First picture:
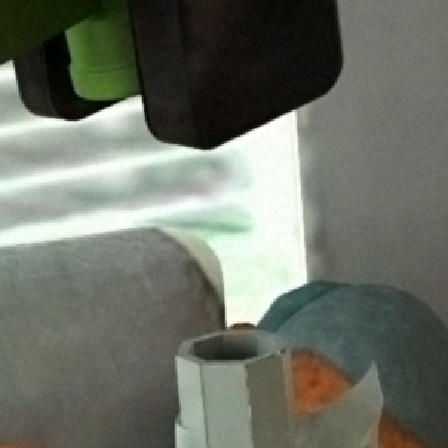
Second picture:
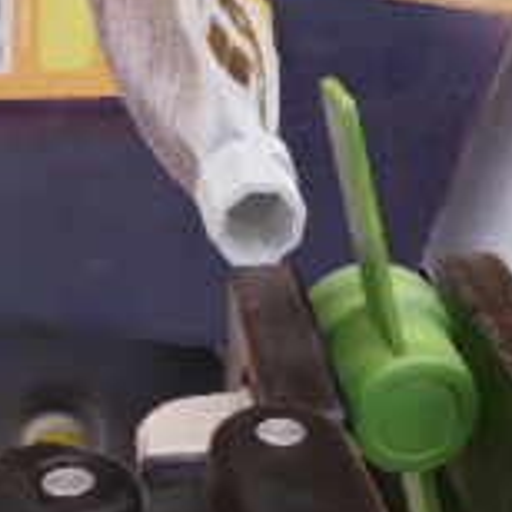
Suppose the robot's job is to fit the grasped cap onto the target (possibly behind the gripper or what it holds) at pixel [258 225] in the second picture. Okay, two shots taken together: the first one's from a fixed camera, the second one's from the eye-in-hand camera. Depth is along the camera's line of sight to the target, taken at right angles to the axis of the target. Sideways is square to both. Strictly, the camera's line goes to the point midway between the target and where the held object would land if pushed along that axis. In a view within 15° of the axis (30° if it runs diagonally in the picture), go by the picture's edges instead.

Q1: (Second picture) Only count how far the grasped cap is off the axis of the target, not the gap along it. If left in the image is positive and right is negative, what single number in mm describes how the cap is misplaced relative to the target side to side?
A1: -5.8 mm
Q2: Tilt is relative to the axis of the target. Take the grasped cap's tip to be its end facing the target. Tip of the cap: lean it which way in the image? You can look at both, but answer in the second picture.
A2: Right
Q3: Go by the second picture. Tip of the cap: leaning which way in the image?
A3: Left
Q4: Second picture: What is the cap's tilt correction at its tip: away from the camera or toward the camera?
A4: The tip needs 8° toward the camera.
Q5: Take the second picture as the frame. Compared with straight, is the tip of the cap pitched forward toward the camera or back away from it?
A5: The tip is pitched back away from the camera.
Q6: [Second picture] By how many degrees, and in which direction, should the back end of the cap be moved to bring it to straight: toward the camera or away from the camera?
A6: 8°, away from the camera
